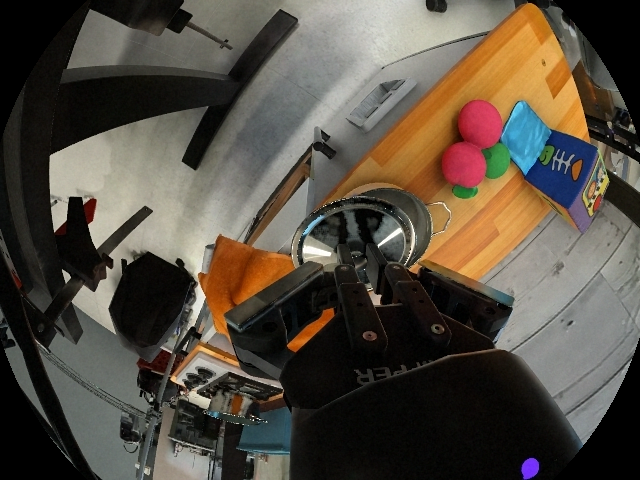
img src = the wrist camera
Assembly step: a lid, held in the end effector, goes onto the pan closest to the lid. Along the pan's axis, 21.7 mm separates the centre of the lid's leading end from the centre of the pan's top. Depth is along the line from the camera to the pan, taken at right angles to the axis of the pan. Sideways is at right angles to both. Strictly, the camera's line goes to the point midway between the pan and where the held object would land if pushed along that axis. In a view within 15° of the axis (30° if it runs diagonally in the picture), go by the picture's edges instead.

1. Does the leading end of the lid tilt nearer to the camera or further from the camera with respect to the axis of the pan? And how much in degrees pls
3° nearer

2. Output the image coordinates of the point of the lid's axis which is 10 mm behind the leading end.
[356, 261]

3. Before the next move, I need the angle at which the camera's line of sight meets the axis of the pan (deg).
38

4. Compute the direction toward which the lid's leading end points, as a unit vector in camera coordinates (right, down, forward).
[-0.01, -0.61, 0.79]

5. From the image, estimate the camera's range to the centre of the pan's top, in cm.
20.5 cm

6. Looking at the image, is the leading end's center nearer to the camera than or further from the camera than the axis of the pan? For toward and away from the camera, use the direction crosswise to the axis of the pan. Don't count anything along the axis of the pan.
Nearer

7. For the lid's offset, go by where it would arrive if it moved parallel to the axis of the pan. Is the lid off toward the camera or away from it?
toward

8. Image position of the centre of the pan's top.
[381, 240]

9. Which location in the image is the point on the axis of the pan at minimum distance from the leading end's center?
[387, 256]

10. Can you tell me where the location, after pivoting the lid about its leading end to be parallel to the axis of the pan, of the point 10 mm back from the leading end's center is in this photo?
[356, 260]

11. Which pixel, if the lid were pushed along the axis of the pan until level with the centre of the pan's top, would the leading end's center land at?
[351, 236]

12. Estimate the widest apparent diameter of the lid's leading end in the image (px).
125

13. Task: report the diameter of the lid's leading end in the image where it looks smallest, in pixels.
95
